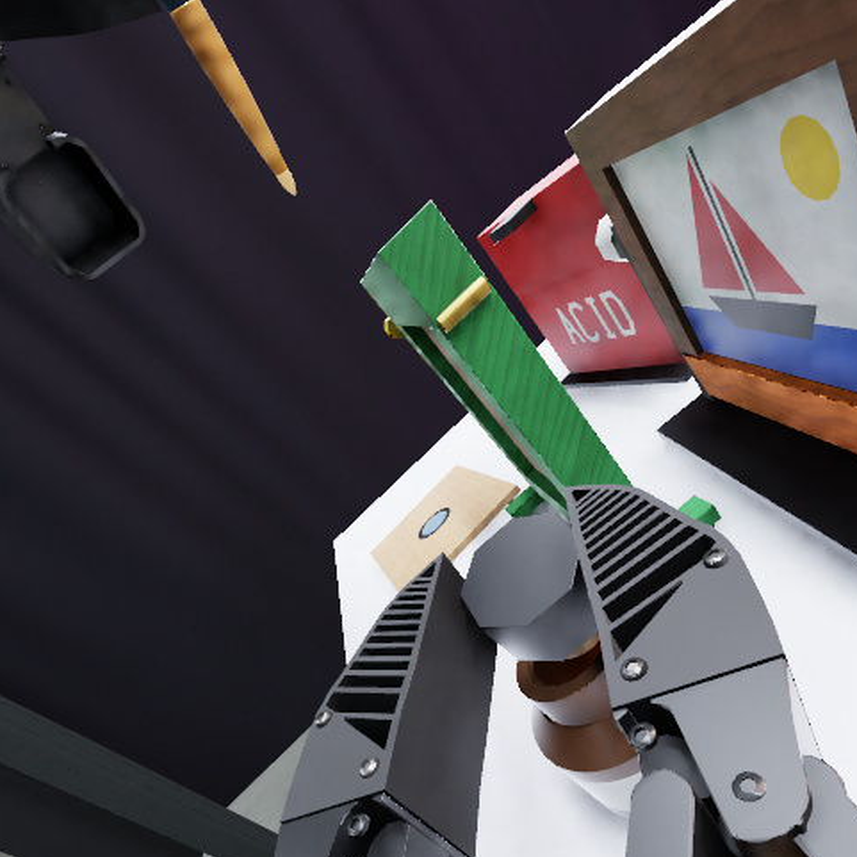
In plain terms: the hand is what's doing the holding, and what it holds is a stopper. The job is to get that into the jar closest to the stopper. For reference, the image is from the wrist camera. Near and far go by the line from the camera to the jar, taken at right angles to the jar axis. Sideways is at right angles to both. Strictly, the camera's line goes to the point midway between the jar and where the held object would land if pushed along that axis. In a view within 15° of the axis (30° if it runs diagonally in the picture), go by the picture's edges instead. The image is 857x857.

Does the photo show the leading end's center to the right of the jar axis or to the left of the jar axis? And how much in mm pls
Right, 5.2 mm

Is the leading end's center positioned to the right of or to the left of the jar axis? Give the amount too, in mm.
Right, 5.2 mm

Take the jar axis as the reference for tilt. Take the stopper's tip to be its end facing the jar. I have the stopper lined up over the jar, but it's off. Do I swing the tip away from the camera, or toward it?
Toward the camera.

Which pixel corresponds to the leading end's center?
(572, 625)

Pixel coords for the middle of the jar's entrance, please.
(565, 646)

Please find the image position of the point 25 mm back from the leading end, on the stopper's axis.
(526, 576)

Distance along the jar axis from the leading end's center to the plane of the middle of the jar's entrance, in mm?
4.1 mm

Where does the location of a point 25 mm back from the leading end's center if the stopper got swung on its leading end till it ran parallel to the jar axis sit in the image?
(514, 564)

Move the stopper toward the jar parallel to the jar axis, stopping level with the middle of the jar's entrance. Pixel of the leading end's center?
(581, 634)
